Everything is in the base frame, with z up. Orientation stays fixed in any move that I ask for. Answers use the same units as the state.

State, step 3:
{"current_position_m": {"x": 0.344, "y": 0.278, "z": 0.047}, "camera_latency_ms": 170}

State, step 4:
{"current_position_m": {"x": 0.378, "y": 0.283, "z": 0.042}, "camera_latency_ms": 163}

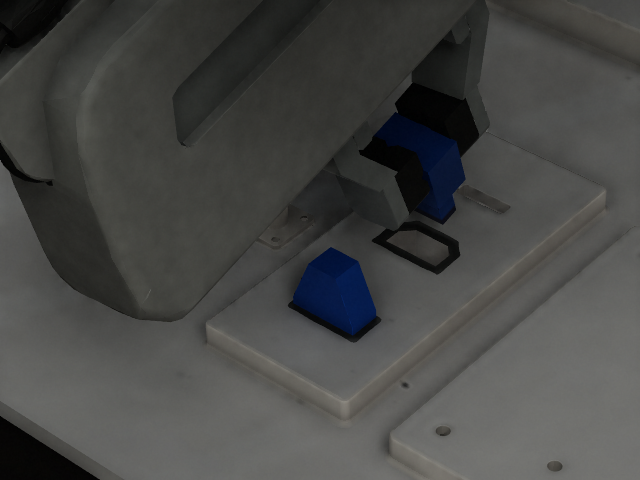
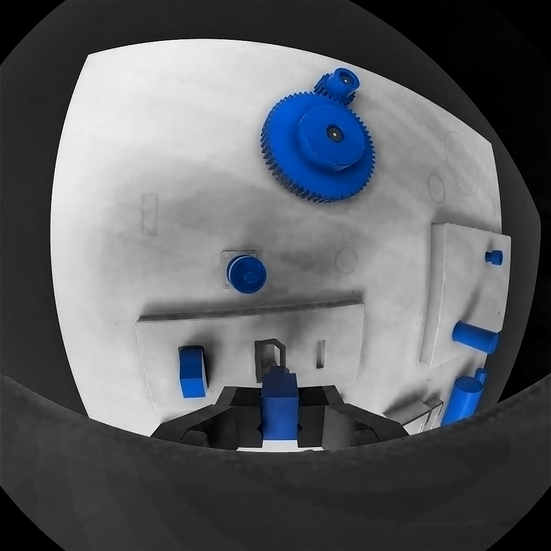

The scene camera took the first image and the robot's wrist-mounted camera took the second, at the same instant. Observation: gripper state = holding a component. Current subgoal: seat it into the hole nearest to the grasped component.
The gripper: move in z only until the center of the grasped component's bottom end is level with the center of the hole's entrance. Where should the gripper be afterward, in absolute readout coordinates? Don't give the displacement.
{"x": 0.378, "y": 0.283, "z": 0.026}

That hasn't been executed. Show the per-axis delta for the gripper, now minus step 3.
{"x": 0.034, "y": 0.005, "z": -0.005}

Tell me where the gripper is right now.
{"x": 0.378, "y": 0.283, "z": 0.042}
